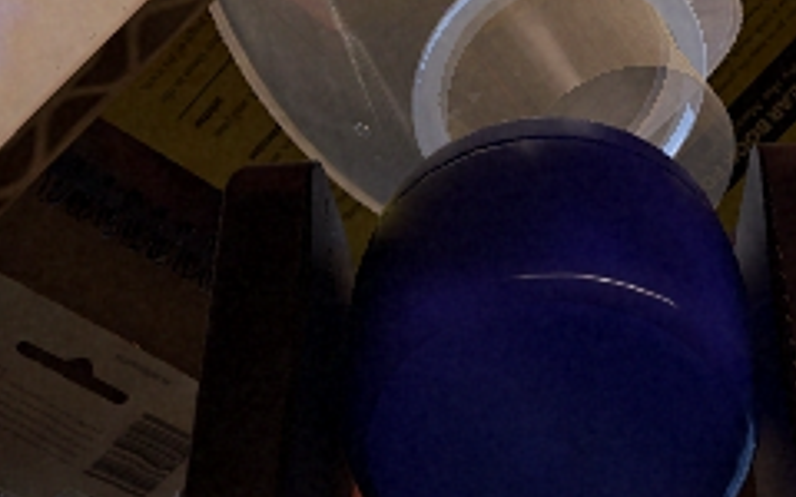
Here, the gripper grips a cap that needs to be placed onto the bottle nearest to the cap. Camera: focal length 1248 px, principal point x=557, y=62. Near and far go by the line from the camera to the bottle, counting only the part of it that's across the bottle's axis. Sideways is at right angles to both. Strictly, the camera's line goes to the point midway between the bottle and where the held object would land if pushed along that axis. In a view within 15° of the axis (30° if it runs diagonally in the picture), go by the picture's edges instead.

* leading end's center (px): x=548, y=269
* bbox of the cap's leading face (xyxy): [370, 111, 727, 409]
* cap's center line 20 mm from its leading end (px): x=552, y=433
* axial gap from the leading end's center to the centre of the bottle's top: 12 mm
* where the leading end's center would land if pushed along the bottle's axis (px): x=508, y=198
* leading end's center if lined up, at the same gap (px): x=676, y=242

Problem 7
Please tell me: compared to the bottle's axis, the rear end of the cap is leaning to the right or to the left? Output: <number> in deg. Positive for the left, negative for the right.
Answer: 15

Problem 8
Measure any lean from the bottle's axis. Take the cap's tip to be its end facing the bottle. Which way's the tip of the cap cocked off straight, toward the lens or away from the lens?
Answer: Away
